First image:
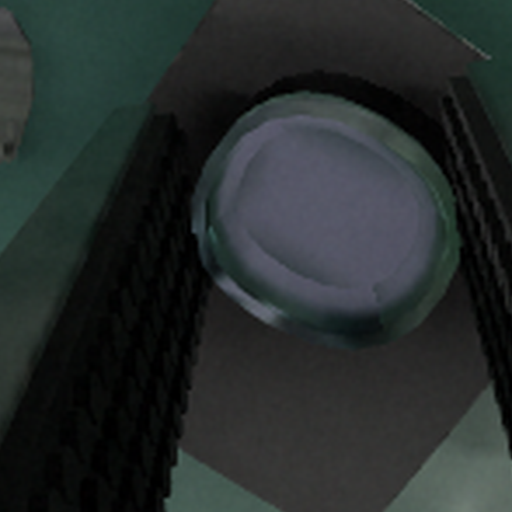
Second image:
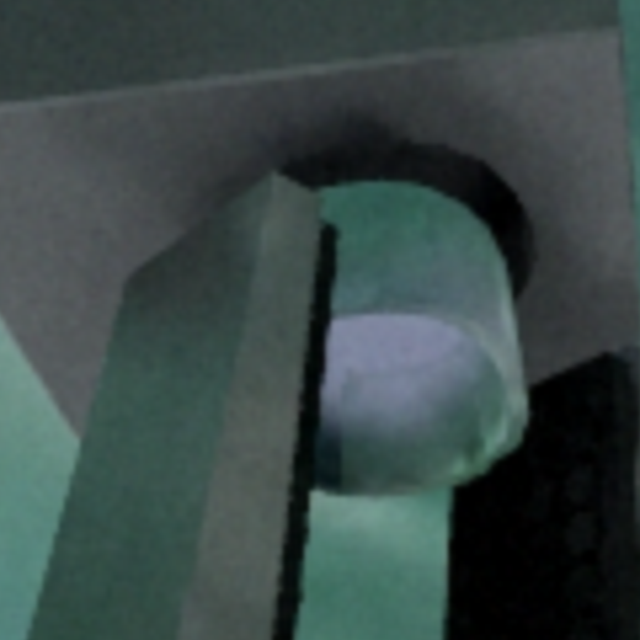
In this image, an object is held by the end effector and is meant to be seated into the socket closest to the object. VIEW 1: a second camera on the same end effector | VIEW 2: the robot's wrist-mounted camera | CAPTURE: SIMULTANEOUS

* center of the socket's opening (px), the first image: (342, 190)
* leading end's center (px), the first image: (328, 205)
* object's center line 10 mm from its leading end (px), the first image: (327, 222)
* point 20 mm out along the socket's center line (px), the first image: (348, 241)
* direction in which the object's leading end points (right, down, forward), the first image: [0.02, -0.07, 1.00]
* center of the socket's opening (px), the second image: (391, 246)
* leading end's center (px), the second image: (374, 280)
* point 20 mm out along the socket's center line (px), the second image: (396, 454)
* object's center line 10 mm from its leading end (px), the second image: (379, 377)
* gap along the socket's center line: 4 mm
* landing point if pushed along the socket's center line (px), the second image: (373, 241)
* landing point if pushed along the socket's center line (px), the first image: (328, 195)
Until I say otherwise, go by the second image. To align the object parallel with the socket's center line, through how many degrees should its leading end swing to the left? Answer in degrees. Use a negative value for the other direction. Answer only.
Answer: -2
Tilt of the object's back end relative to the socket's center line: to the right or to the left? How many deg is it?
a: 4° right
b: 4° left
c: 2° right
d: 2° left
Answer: c
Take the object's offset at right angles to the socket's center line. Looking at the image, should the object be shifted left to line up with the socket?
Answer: No
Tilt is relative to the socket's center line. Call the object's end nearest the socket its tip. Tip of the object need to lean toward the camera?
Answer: Yes
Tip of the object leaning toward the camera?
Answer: No
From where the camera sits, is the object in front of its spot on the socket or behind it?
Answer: in front
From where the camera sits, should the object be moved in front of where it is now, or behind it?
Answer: behind
